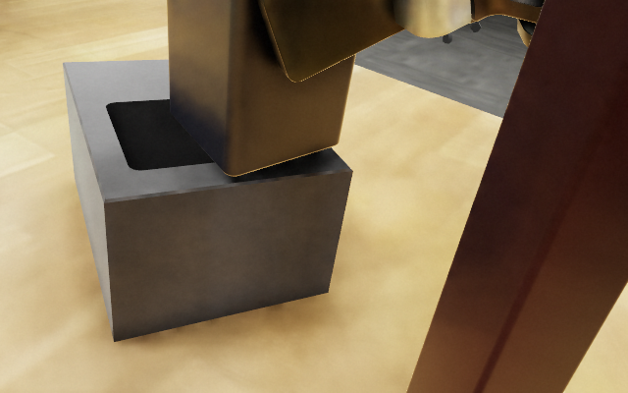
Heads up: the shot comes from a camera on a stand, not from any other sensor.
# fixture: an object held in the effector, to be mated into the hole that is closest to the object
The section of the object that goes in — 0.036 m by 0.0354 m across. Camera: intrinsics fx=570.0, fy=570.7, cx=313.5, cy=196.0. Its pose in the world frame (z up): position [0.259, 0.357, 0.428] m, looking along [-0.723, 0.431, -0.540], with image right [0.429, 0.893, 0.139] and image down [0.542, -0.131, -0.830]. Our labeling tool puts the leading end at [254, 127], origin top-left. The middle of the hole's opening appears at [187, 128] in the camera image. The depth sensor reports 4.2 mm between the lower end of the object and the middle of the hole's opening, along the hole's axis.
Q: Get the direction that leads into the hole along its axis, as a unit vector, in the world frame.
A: [0.00, 0.00, -1.00]
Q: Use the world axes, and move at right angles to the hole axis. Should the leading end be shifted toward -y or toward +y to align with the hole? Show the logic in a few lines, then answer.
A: Move to the right ≈ -18.3 mm, along [0.33, 0.94, 0.00]
Move away from the viewer ≈ 4.7 mm, along [-0.94, 0.33, 0.00]
y: -18.3 × 0.94 + 4.7 × 0.33 = -15.7 mm
Final answer: -y
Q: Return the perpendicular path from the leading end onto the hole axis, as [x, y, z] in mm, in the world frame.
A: [-10.5, -15.7, 0.0]
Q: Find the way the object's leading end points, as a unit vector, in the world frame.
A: [-0.08, 0.06, -1.00]
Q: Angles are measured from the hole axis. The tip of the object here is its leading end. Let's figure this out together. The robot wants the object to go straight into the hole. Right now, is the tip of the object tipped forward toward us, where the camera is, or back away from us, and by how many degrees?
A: Back away from us, 5 degrees.
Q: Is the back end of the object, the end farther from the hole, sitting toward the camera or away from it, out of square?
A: Toward the camera
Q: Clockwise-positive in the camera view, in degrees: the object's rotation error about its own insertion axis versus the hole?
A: -11°
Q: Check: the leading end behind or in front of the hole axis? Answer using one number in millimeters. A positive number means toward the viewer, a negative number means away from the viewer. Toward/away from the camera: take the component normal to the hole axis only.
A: 4.7
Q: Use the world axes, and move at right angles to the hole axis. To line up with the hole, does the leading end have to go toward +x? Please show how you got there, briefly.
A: Move to the right ≈ -18.3 mm, along [0.33, 0.94, 0.00]
Move away from the viewer ≈ 4.7 mm, along [-0.94, 0.33, 0.00]
x: -18.3 × 0.33 + 4.7 × -0.94 = -10.5 mm
Final answer: no
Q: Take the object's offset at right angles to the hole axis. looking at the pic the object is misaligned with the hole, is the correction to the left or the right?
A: to the left
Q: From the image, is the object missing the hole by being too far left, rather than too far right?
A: No
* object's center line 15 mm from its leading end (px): [257, 78]
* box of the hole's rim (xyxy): [104, 95, 277, 171]
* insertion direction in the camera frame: [-0.14, 0.83, 0.54]
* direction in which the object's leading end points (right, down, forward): [-0.12, 0.78, 0.62]
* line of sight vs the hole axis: 63 degrees
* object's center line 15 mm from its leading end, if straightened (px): [259, 76]
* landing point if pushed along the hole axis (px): [253, 141]
